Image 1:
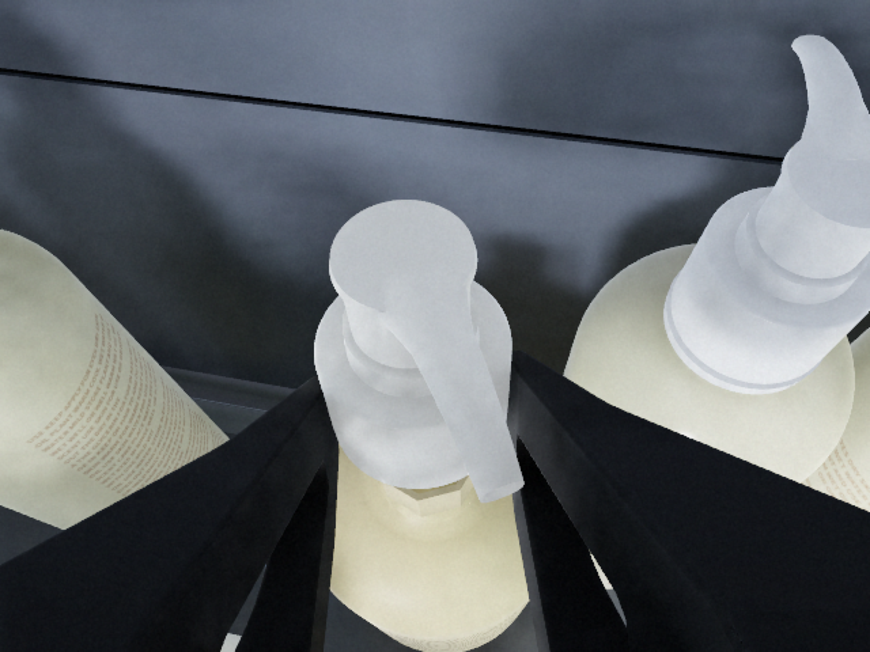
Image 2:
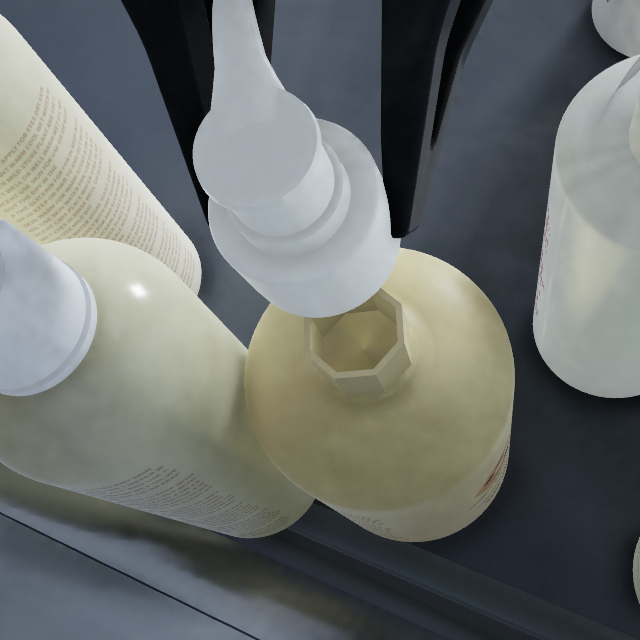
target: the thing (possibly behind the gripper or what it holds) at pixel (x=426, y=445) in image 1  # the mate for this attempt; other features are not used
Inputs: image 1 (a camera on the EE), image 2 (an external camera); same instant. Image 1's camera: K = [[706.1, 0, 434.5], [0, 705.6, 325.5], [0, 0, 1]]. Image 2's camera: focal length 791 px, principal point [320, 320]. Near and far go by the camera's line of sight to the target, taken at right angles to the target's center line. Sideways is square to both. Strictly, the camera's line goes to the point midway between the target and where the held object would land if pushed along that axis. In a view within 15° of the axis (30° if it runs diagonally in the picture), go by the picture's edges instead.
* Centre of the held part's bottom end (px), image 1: [419, 405]
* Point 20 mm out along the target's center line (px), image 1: [420, 413]
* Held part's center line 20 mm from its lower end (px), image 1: [412, 340]
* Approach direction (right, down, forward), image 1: [0.04, 0.46, 0.89]
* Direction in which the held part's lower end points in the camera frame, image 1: [0.04, 0.56, 0.83]
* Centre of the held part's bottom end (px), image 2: [320, 239]
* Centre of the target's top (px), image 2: [353, 328]
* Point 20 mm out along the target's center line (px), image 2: [336, 295]
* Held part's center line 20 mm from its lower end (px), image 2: [291, 199]
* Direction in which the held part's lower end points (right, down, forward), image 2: [0.23, 0.22, 0.95]
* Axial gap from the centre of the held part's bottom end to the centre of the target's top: 36 mm
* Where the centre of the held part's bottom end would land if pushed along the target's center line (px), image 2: [353, 308]
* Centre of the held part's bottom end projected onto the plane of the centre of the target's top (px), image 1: [430, 466]

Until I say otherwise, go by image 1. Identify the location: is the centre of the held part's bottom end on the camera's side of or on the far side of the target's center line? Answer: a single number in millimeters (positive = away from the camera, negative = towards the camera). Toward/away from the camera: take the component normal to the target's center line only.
-5

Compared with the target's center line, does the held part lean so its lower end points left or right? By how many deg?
1 degree left

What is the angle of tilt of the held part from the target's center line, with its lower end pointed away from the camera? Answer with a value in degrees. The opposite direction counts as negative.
-7

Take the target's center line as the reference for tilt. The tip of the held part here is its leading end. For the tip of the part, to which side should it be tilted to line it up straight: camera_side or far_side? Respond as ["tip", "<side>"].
["tip", "far_side"]
